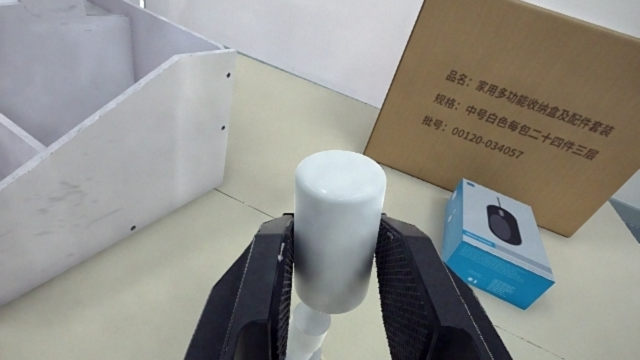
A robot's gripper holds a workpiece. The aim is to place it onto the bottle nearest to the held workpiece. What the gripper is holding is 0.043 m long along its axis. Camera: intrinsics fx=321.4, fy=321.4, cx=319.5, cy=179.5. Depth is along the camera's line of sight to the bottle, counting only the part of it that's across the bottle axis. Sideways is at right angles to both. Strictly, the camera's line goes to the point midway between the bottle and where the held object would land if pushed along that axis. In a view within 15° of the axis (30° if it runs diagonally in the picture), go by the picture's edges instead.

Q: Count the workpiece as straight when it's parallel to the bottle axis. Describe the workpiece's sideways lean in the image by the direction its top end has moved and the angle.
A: Left, 12°

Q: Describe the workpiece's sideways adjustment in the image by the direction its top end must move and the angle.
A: Right, 12°

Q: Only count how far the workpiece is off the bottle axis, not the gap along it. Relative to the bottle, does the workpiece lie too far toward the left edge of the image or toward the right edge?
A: It lies too far toward the right edge.

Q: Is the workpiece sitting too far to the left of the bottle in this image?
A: No

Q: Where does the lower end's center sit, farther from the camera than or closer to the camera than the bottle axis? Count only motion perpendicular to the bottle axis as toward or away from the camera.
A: closer

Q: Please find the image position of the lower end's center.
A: (331, 281)

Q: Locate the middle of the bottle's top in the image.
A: (312, 315)

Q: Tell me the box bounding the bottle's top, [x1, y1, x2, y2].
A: [293, 298, 331, 334]

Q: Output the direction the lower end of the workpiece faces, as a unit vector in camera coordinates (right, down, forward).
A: [-0.04, 0.83, 0.55]

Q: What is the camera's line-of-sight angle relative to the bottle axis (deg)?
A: 34 deg

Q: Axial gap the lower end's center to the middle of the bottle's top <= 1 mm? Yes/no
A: no

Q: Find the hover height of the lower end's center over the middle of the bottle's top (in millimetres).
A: 22.8 mm

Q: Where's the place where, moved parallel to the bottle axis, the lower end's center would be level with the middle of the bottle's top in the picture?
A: (313, 320)
